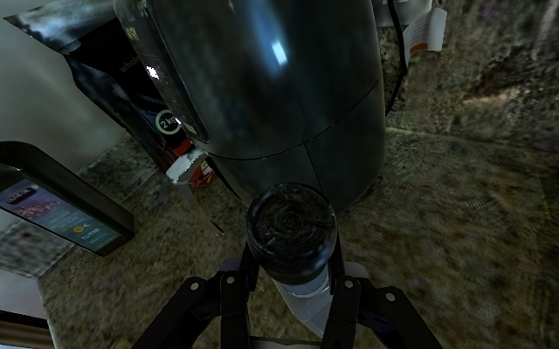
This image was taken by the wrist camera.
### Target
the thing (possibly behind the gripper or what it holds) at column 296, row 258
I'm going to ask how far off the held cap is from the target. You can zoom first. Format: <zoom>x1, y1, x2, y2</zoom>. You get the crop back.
<zoom>250, 190, 390, 330</zoom>
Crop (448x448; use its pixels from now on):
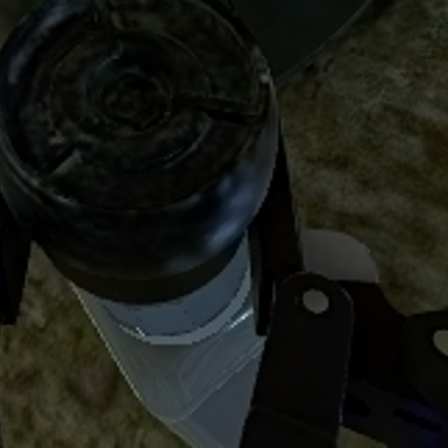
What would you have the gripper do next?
Swing the held cap's top 13 deg left, pivoting on its leading end. Move the held cap 3.6 mm left and 3.3 mm up in the image. Then push it straight on.
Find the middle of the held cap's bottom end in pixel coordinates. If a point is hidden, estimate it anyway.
[139, 192]
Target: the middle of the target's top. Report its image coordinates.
[147, 218]
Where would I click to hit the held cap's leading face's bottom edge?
[143, 307]
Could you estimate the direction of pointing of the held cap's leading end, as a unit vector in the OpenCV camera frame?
[0.08, 0.69, 0.72]
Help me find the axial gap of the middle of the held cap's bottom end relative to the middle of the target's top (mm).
21.2 mm
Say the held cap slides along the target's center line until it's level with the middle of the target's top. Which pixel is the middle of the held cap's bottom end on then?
[162, 229]
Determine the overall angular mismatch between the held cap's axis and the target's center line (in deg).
13 deg
